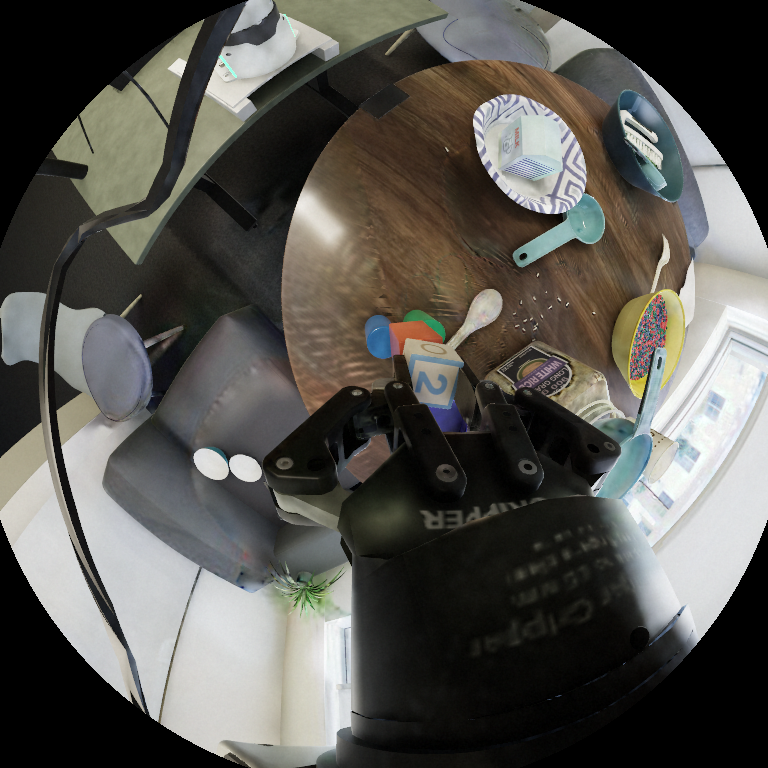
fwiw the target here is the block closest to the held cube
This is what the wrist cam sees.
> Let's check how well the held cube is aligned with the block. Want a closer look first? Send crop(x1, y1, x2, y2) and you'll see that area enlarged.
crop(370, 310, 470, 410)
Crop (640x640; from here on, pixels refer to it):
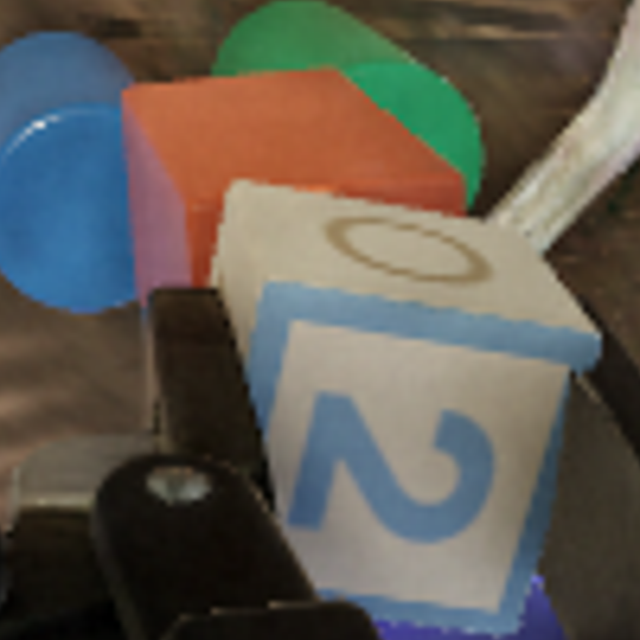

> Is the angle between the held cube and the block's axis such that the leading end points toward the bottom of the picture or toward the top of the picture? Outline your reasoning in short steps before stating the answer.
Leading end at x=346, y=341
30 mm back along its center line: x=399, y=469
If it were straight, that would be at x=425, y=457
The difference has a component of 11.6 px toward the bottom of the picture
At about 10.65 px/mm, that's 11.6 / 10.65 = 1.1 mm
Its back end leans asin(1.1 / 30) = 2° that way, so its leading end points toward the top of the picture
=> Up

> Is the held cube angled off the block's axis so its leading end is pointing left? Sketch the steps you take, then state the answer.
Leading end at x=346, y=341
30 mm back along its center line: x=399, y=469
If it were straight, that would be at x=425, y=457
The difference has a component of 25.0 px left
At about 11.09 px/mm, that's 25.0 / 11.09 = 2.3 mm
Its back end leans asin(2.3 / 30) = 4° that way, so its leading end points right
=> No

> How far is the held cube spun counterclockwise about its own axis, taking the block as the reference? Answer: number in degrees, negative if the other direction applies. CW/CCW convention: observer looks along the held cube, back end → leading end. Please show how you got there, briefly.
Across its leading end, its midline runs from x=199, y=319 to x=488, y=364
Matched to the block, that would run from x=197, y=354 to x=492, y=330
So it's rolled about 14° clockwise
=> -14

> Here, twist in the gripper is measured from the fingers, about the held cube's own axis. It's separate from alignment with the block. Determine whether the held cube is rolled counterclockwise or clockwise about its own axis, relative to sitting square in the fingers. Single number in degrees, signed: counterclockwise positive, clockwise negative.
-8
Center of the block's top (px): x=334, y=322
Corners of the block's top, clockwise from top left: x=184, y=199, x=468, y=171, x=471, y=436, x=203, y=468
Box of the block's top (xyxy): [184, 171, 471, 468]
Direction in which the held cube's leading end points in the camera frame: [-0.02, -0.43, 0.90]
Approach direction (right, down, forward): [-0.10, -0.40, 0.91]
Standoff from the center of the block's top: 5.4 mm
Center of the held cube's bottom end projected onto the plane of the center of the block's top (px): x=334, y=324
